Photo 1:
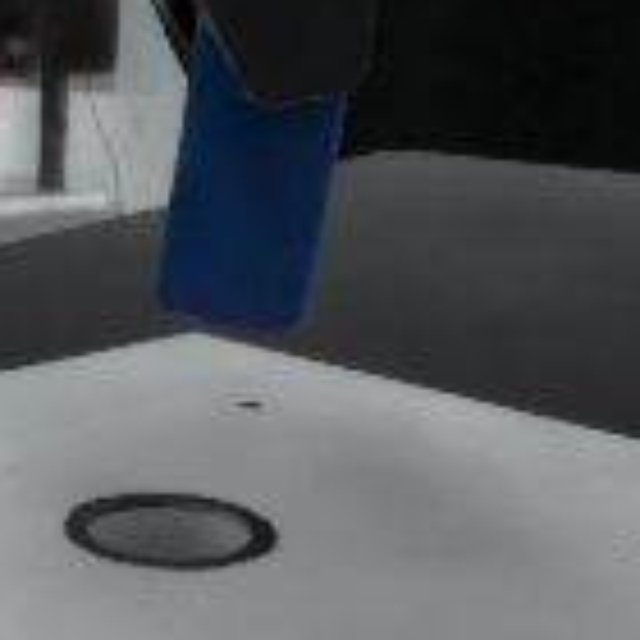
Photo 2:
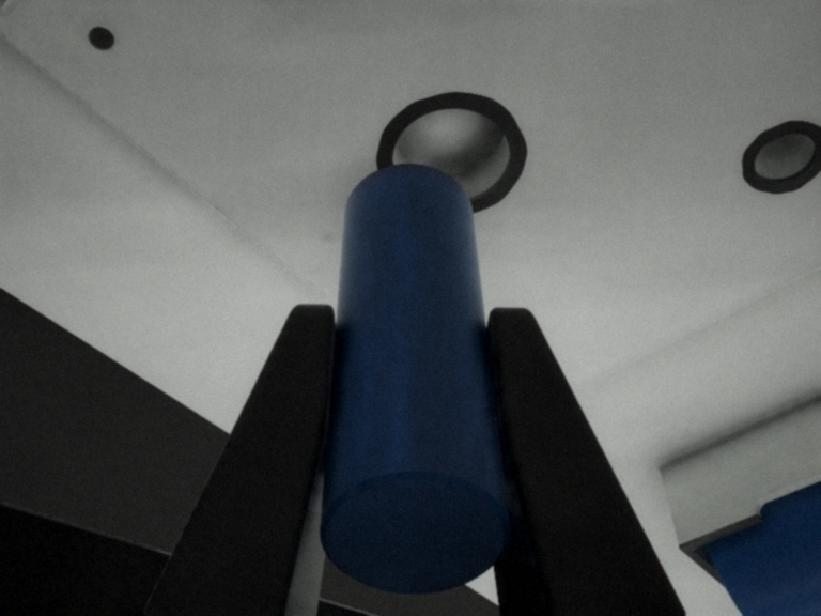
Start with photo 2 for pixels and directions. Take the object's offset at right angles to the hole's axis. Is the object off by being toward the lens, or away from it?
Toward the lens, 6.7 mm.
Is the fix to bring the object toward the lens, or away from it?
Away from the lens, 6.7 mm.
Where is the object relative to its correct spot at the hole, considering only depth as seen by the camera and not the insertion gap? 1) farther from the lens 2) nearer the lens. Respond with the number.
2
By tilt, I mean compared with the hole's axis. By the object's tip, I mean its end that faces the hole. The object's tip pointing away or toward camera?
away
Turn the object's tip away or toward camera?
toward
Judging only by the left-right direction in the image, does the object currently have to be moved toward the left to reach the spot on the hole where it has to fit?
No
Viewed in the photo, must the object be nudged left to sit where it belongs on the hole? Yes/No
No
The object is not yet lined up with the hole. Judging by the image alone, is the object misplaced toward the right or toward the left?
Toward the left
